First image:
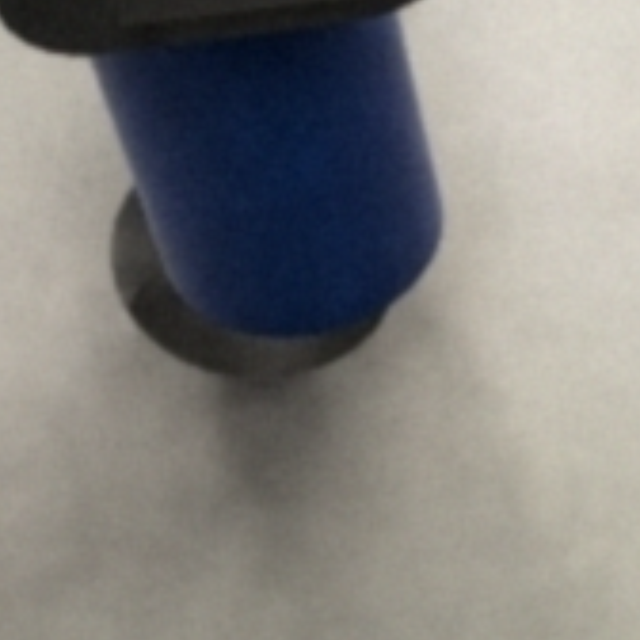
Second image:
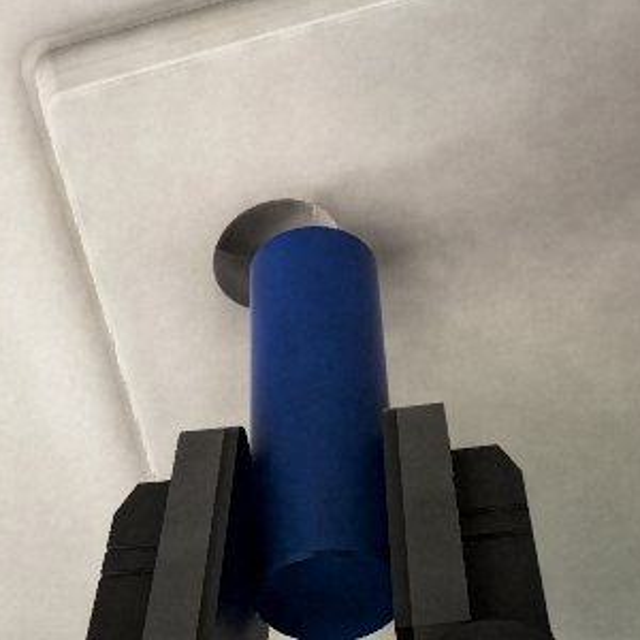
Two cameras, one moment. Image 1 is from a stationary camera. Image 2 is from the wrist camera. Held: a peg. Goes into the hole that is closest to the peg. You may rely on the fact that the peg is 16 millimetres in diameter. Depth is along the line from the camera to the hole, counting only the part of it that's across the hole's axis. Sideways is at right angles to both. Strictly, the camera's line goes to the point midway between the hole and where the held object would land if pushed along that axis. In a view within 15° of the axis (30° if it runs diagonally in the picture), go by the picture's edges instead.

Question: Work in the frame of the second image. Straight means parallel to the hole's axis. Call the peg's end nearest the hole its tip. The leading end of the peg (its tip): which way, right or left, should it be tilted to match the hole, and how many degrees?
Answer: Left, 15°

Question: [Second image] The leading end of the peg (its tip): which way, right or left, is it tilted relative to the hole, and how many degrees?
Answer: Right, 15°

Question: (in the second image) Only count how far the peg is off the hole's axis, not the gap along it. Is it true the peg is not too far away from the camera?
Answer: Yes

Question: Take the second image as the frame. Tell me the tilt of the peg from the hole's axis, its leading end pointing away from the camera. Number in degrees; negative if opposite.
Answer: -6

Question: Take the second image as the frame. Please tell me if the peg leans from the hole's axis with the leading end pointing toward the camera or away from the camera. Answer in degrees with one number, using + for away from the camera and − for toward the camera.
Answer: -6
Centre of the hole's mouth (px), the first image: [258, 252]
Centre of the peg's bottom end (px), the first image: [304, 232]
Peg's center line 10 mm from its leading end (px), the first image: [271, 120]
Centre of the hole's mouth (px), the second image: [278, 256]
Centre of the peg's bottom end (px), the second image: [313, 270]
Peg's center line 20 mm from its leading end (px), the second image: [319, 390]
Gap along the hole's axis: 7.3 mm
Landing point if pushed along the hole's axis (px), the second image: [299, 240]
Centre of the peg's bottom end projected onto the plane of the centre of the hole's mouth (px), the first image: [300, 290]
